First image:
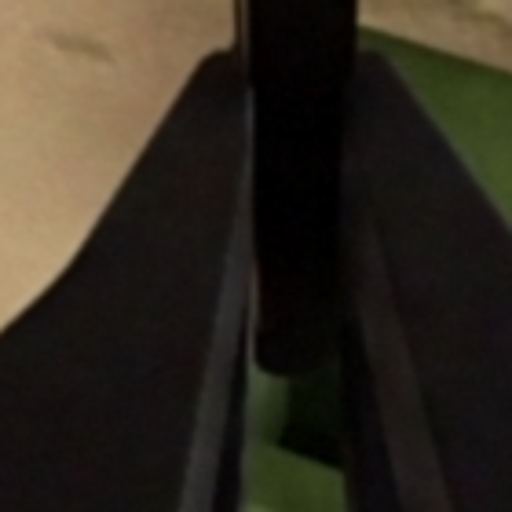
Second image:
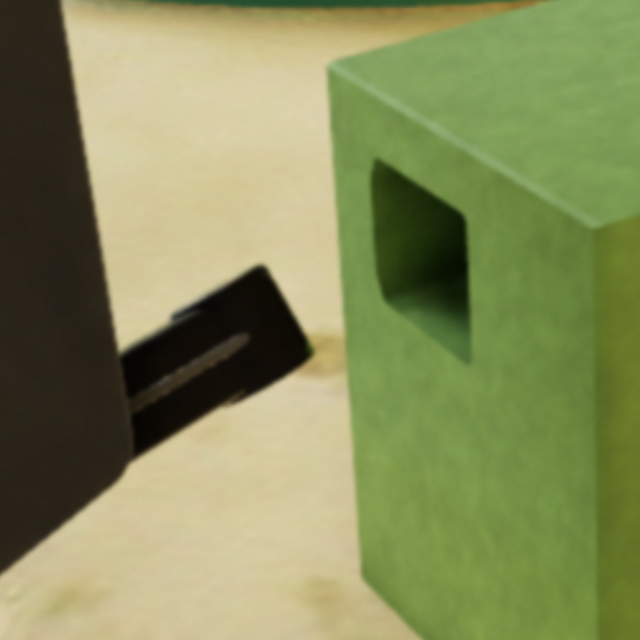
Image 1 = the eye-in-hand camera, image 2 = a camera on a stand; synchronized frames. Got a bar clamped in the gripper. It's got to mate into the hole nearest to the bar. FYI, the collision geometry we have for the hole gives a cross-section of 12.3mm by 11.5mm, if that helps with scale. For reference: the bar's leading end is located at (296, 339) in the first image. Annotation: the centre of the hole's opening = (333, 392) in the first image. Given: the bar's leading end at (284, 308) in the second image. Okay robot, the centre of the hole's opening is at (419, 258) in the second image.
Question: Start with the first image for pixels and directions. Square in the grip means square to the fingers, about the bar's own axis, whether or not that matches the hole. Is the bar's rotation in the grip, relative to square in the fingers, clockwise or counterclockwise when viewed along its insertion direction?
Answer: Counterclockwise

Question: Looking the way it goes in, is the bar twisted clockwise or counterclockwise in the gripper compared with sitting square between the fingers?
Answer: It's twisted counterclockwise in the gripper.

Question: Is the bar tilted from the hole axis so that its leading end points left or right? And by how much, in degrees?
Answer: Right, 1.0 degrees

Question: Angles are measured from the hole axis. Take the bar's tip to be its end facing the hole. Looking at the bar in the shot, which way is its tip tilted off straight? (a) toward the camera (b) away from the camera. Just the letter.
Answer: a

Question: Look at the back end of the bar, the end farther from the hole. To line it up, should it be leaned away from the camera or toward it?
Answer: Toward it

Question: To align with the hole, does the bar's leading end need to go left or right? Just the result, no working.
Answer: Right

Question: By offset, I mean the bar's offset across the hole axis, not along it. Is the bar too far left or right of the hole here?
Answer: left

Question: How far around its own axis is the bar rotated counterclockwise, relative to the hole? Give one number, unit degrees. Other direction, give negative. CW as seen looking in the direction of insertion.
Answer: 32.6

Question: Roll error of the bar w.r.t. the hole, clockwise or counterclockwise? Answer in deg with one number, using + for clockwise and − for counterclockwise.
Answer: -32.6

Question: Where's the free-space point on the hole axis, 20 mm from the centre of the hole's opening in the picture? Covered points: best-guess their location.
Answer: (340, 293)

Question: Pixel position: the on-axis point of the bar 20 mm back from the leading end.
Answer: (296, 169)

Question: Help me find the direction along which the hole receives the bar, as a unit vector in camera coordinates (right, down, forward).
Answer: [0.00, 0.61, 0.79]

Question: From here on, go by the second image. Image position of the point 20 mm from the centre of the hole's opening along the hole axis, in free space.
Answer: (155, 345)

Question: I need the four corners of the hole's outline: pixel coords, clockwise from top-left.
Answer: (368, 151), (466, 215), (472, 369), (377, 296)

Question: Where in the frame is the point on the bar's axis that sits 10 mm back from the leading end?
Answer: (156, 386)

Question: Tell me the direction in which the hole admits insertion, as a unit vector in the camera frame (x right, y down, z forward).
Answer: [0.88, -0.25, 0.40]

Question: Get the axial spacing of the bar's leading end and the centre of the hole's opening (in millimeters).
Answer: 11.9 mm

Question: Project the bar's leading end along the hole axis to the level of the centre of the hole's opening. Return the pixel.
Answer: (440, 257)

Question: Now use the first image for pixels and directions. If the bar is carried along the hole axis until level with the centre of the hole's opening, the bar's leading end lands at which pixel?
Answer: (296, 395)
